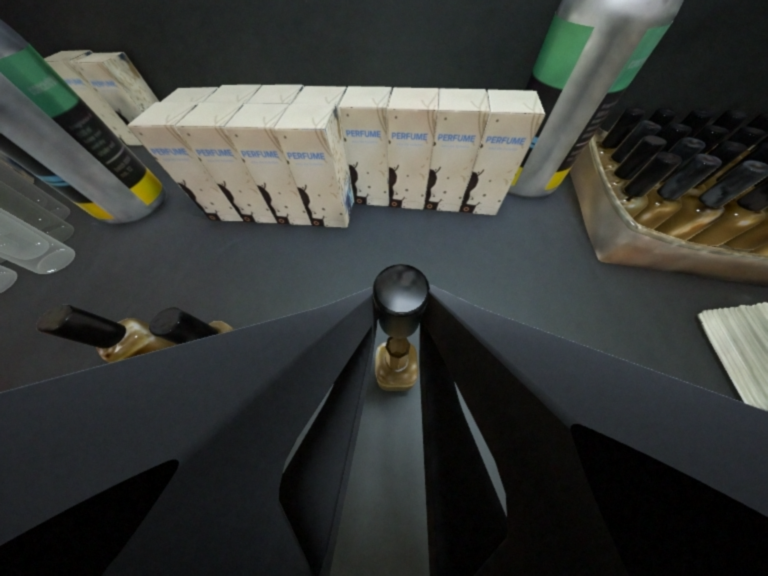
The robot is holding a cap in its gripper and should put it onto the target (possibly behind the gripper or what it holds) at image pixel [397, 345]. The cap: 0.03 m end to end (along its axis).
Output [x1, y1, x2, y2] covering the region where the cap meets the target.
[330, 250, 460, 380]
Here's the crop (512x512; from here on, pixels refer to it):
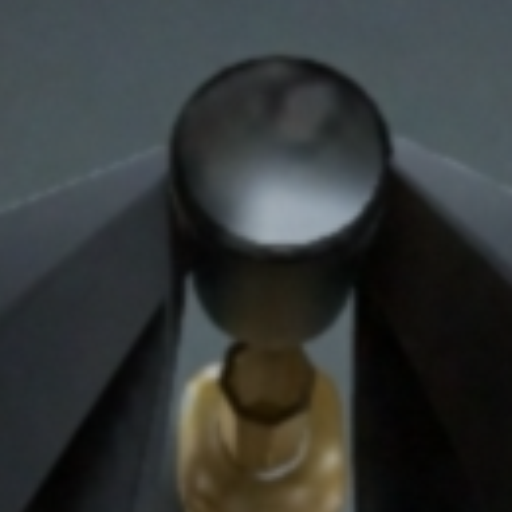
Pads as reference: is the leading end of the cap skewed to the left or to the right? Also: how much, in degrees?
0°
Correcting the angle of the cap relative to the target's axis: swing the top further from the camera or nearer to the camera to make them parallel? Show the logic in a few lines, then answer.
Leading end at [272, 271]
20 mm back along its center line: [277, 199]
If it were straight, that would be at [279, 170]
The difference has a component of 27.4 px nearer to the camera
At about 11.12 px/mm, that's 27.4 / 11.12 = 2.5 mm
Its top leans asin(2.5 / 20) = 7° that way, so its leading end points further from the camera
So: Further
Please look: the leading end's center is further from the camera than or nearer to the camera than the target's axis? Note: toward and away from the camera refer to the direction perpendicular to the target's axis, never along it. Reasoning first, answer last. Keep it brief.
Leading end at [272, 271], target at [267, 377]
Gap along the axis ≈ 23.9 mm
Pushed straight on, it lands at [266, 350]
Its miss has a component of 26.8 px further from the camera
Scale that way ≈ 8.14 px/mm
Offset = 26.8 / 8.14 = 3.3 mm
So: Further
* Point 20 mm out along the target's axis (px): [271, 317]
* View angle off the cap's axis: 16°
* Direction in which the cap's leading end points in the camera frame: [0.04, 0.41, 0.91]
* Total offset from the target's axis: 3.3 mm
